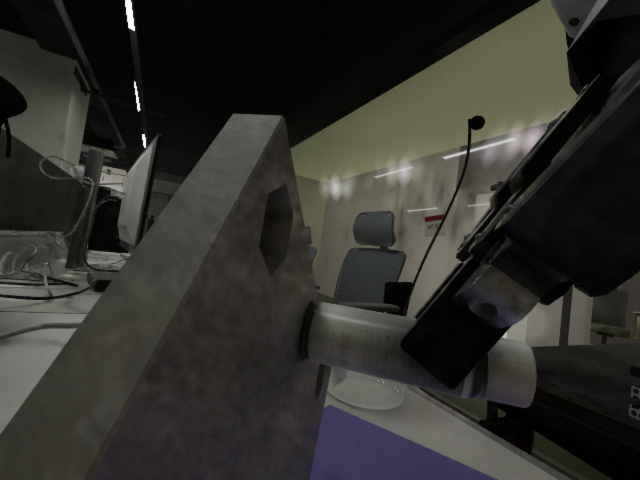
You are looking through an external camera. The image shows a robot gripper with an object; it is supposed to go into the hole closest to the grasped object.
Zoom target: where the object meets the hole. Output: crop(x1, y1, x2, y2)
crop(270, 150, 600, 480)
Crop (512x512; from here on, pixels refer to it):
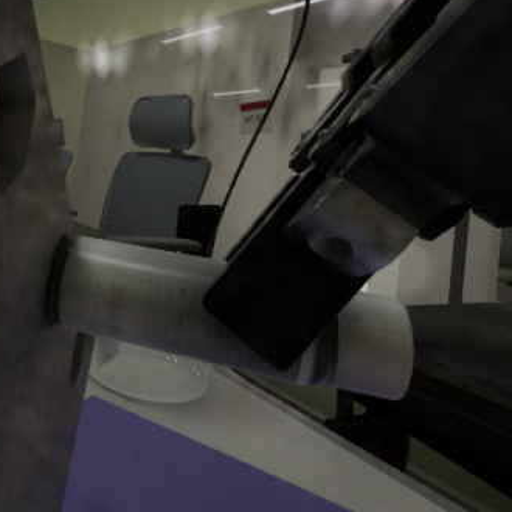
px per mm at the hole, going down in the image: 3.9
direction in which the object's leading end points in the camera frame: [-0.94, -0.11, 0.32]
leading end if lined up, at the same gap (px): [64, 281]
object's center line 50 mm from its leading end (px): [263, 320]
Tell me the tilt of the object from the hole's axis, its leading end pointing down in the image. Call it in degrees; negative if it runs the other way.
-1.4
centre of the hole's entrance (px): [57, 280]
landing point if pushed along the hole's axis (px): [58, 277]
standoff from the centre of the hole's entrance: 0.002 m
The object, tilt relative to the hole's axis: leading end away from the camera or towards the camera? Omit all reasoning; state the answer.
away
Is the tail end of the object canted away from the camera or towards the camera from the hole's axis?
towards
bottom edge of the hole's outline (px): [48, 329]
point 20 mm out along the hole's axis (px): [132, 293]
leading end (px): [64, 279]
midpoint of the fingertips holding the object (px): [237, 322]
